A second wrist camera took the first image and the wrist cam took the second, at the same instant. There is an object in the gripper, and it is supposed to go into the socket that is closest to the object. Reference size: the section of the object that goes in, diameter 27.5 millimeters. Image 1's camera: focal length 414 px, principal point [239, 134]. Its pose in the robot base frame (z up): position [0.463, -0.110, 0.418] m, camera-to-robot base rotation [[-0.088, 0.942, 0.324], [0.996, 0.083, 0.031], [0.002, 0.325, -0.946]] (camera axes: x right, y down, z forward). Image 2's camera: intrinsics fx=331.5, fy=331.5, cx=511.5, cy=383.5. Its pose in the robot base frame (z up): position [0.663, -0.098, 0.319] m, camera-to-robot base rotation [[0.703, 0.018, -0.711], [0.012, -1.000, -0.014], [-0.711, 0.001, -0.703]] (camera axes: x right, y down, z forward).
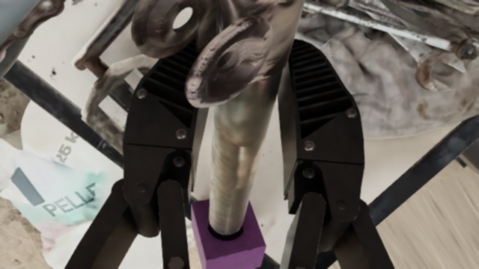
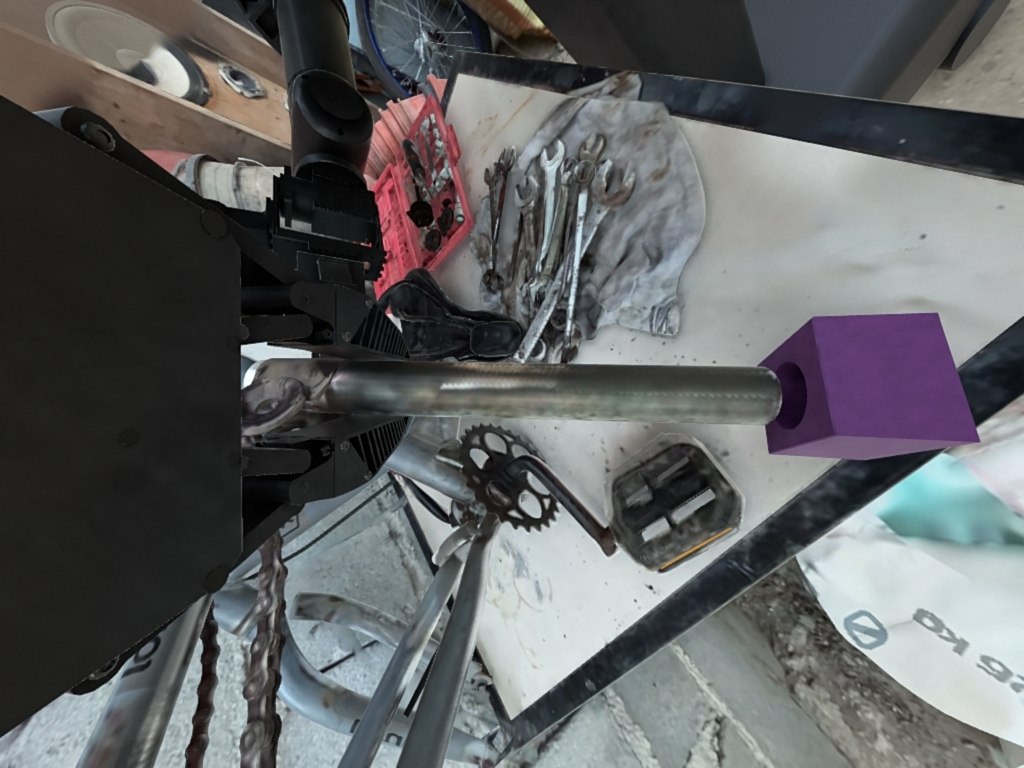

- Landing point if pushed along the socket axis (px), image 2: [789, 396]
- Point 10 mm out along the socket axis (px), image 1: [226, 216]
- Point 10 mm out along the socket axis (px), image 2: [762, 395]
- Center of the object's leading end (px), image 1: [226, 218]
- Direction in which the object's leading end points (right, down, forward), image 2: [1.00, 0.02, -0.07]
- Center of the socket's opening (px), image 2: [787, 395]
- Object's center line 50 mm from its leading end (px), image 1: [229, 195]
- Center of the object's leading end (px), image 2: [761, 395]
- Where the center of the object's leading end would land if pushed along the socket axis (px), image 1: [225, 225]
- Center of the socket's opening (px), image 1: [226, 223]
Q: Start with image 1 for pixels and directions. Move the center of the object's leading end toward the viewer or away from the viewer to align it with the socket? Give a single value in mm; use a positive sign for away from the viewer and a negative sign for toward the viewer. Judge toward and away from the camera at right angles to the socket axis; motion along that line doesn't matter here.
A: 1.9
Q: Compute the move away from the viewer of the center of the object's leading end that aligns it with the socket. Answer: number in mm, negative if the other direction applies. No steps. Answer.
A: 1.9
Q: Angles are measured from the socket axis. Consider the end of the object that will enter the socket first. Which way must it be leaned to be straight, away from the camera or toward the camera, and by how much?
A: Toward the camera, 11°
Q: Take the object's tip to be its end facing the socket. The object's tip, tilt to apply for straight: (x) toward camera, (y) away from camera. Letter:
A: x
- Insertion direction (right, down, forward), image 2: [0.96, 0.02, -0.27]
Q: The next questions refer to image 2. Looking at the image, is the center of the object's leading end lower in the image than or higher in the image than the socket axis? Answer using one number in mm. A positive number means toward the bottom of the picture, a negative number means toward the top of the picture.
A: 0.4
